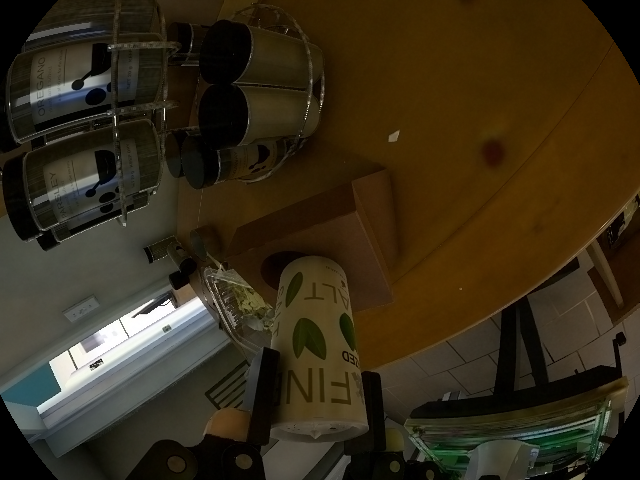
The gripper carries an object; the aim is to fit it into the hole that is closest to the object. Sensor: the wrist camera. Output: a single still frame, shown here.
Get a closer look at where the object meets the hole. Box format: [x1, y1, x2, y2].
[160, 150, 490, 480]
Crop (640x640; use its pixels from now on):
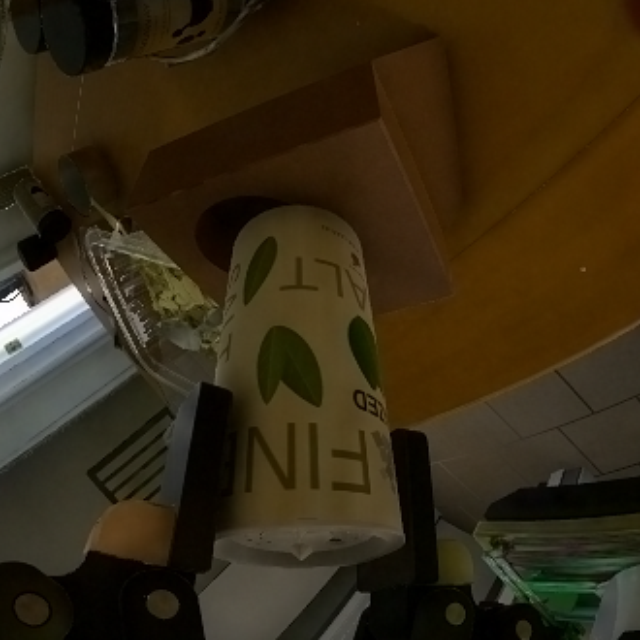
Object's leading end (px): (297, 253)
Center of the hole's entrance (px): (257, 242)
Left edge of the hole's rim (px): (194, 235)
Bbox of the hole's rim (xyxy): [195, 196, 322, 280]
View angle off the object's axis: 41.2°
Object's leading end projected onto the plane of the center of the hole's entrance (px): (297, 245)
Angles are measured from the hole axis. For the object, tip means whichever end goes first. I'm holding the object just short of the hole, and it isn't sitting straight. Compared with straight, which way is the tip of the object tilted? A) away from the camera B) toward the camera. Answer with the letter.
A
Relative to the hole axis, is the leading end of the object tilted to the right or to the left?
Left
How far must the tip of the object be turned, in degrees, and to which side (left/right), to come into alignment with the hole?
1.8 degrees, right
